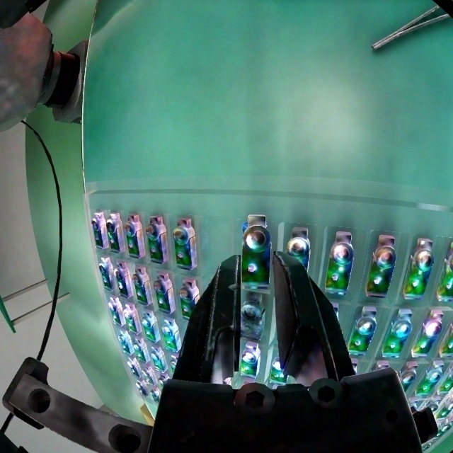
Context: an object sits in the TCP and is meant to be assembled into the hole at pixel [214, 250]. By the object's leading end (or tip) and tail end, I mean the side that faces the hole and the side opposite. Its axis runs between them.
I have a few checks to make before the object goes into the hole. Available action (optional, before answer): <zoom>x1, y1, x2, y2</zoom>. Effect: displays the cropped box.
<zoom>120, 130, 360, 370</zoom>
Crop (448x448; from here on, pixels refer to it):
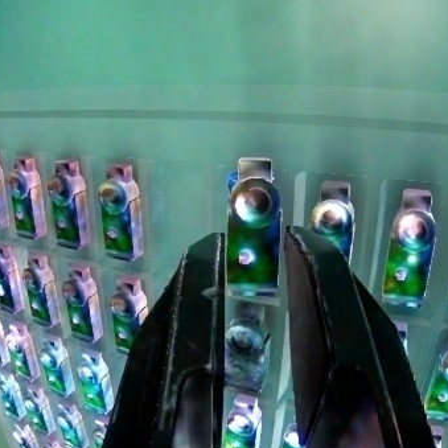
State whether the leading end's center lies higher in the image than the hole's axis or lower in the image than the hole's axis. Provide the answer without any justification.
Higher
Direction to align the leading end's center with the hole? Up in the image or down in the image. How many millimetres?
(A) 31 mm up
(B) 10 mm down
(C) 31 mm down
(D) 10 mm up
B
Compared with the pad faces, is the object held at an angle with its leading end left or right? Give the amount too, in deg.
0 deg
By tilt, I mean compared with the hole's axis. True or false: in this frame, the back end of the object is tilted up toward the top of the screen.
True
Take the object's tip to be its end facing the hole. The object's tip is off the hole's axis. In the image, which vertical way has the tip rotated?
Down
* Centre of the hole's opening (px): [176, 224]
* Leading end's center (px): [252, 223]
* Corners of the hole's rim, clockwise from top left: [144, 158], [207, 163], [208, 287], [150, 275]
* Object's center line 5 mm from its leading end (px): [254, 227]
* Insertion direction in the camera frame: [0.41, -0.23, 0.88]
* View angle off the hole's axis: 33 deg
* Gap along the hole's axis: 16 mm
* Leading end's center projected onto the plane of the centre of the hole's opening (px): [269, 205]
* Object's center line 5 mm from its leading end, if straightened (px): [246, 229]
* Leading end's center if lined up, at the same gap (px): [151, 241]
